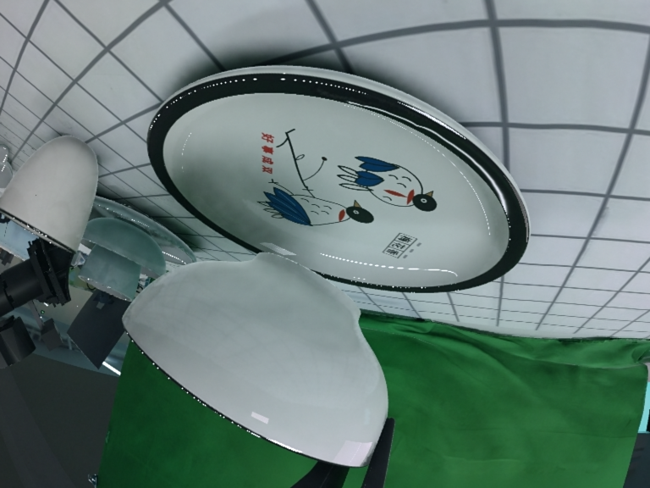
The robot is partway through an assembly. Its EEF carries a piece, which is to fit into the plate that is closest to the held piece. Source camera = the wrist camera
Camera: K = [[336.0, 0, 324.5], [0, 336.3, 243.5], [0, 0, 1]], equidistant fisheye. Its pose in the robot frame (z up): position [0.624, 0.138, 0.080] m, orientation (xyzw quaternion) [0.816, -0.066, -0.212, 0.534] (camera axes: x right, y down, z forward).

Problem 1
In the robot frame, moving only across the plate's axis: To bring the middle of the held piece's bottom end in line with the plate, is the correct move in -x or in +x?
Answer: -x

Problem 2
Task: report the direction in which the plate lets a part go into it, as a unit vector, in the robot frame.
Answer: [0.00, 0.00, -1.00]

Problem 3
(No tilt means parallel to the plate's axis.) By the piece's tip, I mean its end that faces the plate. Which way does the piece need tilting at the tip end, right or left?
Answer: Left

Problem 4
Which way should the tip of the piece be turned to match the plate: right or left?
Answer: Left

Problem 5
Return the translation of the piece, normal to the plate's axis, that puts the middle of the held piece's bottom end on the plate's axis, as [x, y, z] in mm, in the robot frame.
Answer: [-6.3, -11.4, 0.0]

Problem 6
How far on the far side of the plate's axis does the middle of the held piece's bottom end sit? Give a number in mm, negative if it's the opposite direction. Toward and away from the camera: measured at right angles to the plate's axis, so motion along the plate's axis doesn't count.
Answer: -13

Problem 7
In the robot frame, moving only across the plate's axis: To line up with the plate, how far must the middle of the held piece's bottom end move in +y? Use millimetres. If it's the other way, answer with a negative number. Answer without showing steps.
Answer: -11
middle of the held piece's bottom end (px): (308, 285)
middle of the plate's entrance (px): (324, 230)
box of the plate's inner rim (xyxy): [159, 90, 514, 291]
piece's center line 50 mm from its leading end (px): (247, 387)
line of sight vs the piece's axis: 77°
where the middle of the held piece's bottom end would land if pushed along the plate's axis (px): (328, 220)
